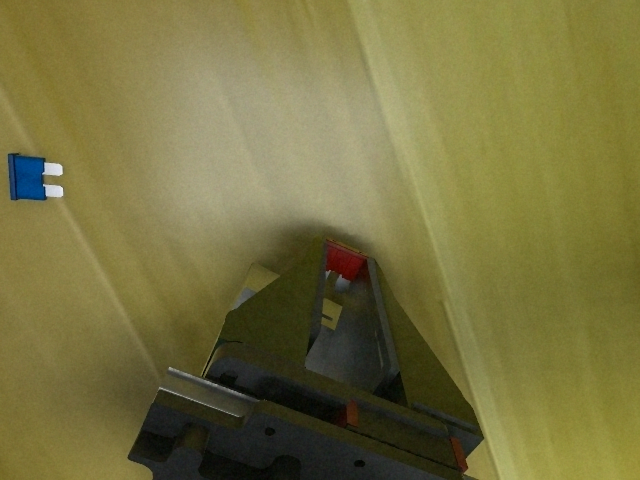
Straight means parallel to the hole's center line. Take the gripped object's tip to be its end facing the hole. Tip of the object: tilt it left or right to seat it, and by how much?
Left by 5°
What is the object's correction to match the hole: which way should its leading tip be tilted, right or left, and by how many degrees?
Left, 5 degrees
